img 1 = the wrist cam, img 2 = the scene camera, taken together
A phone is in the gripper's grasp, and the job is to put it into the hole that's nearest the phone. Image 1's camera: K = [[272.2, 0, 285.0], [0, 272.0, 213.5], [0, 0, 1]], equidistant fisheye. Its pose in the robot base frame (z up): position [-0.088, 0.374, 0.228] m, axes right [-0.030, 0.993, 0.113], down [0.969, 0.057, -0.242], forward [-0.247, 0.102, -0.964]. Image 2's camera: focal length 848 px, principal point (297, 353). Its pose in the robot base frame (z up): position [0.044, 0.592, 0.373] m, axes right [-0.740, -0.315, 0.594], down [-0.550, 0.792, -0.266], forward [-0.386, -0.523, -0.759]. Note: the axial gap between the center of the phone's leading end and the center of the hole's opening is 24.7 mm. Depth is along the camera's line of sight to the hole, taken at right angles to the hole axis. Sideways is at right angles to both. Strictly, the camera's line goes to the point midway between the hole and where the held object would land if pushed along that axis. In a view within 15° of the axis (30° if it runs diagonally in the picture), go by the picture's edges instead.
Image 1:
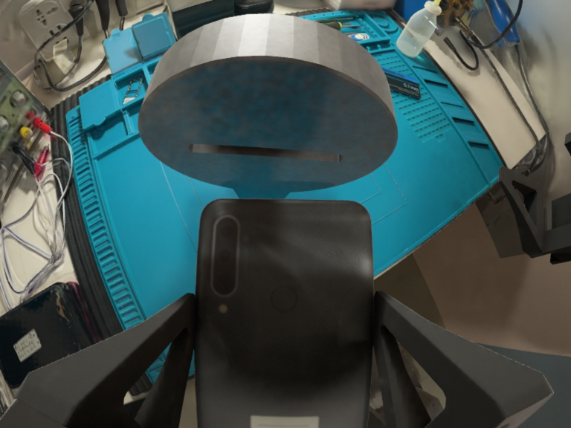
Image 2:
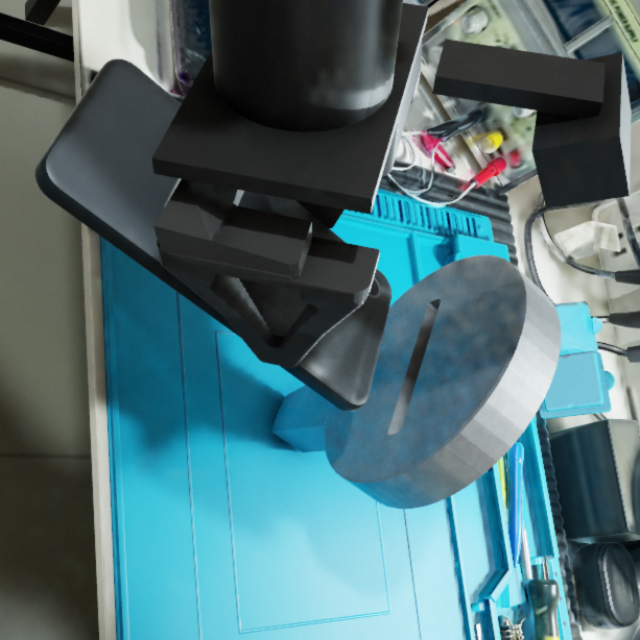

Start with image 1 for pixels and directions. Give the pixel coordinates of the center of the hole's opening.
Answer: (266, 152)
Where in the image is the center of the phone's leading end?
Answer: (285, 200)
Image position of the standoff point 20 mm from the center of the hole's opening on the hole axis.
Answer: (263, 191)
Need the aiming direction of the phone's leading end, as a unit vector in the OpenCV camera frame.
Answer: [0.02, -0.96, 0.26]
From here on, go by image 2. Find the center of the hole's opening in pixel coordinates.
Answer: (415, 363)
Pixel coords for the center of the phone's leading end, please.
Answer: (376, 348)
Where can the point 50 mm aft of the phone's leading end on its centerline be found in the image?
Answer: (292, 282)
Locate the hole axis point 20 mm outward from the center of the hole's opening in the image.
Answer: (384, 339)
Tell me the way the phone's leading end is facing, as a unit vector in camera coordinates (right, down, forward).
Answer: [0.73, 0.55, 0.41]
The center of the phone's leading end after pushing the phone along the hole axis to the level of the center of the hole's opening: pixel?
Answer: (415, 379)
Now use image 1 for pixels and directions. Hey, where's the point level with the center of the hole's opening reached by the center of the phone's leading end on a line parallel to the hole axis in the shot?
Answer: (287, 150)
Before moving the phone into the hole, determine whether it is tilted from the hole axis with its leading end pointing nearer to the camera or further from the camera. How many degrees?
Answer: Further, 1°
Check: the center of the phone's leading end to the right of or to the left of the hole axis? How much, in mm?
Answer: Right, 10 mm
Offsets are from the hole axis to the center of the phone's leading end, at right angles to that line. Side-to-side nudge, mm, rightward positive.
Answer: -10 mm
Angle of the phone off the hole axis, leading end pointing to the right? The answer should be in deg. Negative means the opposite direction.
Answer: -1
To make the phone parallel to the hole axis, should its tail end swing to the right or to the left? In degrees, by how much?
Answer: Left, 1°
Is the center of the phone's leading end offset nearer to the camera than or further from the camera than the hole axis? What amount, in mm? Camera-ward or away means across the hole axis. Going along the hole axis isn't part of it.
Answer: Nearer, 3 mm
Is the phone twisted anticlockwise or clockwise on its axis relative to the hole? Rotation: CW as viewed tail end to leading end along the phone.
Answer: Anticlockwise
